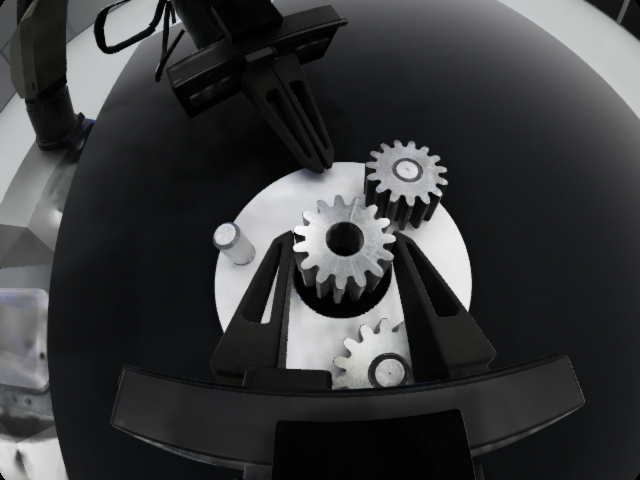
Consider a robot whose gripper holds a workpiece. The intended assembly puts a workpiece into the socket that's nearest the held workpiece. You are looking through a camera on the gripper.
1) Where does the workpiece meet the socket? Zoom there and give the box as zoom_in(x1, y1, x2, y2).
zoom_in(250, 180, 420, 350)
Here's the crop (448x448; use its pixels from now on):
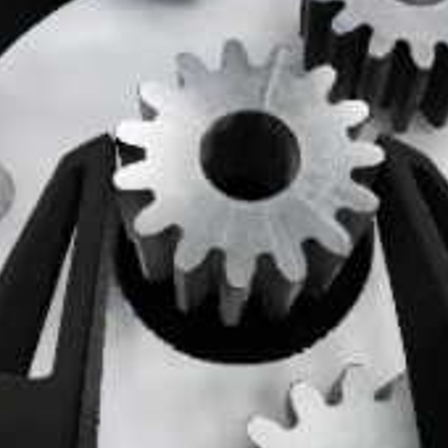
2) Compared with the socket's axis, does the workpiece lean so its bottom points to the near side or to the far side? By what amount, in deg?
0°
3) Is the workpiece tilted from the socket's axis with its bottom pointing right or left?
left
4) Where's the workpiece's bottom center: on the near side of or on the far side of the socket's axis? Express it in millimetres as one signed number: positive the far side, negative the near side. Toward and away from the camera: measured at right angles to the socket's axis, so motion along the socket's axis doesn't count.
2.5
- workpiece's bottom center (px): [240, 213]
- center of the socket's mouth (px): [241, 232]
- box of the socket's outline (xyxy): [111, 115, 372, 363]
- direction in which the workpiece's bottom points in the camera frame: [0.02, 0.42, 0.91]
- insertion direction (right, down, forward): [0.10, 0.41, 0.90]
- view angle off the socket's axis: 19°
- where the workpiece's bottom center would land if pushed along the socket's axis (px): [241, 220]
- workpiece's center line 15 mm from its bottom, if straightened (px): [237, 182]
